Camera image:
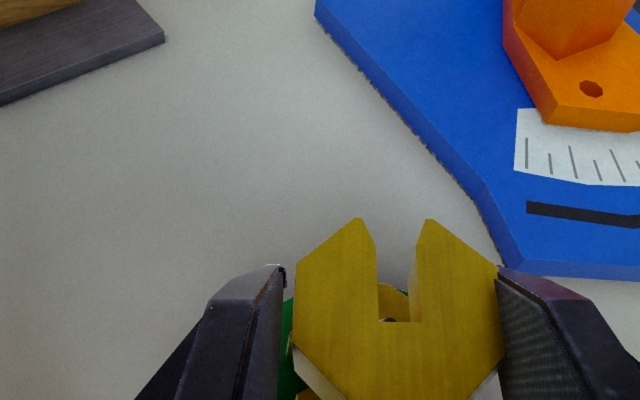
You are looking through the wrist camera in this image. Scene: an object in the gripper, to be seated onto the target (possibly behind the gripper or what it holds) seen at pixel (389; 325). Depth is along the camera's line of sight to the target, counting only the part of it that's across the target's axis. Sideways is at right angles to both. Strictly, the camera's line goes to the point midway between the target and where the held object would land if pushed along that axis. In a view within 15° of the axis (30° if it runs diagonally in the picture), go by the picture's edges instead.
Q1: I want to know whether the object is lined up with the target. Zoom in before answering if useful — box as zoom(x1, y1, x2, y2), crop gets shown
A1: zoom(220, 90, 530, 400)
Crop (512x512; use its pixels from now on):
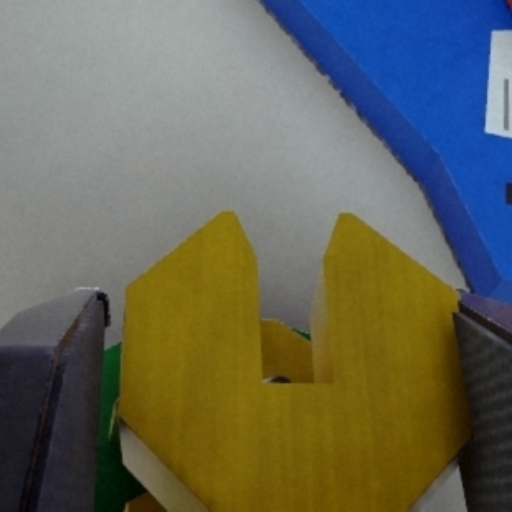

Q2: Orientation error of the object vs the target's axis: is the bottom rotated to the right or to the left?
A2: right

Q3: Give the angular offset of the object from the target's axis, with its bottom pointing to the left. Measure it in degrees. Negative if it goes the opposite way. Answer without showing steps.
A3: -7.4

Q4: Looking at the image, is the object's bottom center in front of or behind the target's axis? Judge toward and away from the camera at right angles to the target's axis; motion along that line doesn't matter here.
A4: in front

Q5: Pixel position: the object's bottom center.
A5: (284, 404)

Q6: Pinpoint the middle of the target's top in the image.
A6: (279, 389)

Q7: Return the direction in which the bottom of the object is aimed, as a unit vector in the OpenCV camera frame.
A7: [0.01, 0.61, 0.79]

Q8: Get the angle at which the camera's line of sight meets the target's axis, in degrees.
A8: 26.1 degrees

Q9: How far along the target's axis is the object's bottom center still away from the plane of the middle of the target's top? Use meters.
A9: 0.0046 m

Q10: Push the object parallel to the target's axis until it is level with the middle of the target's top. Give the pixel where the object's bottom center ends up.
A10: (276, 419)

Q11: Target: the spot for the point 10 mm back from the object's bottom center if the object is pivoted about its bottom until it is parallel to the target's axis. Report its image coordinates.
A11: (305, 368)

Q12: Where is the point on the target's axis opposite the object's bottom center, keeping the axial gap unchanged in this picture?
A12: (288, 374)
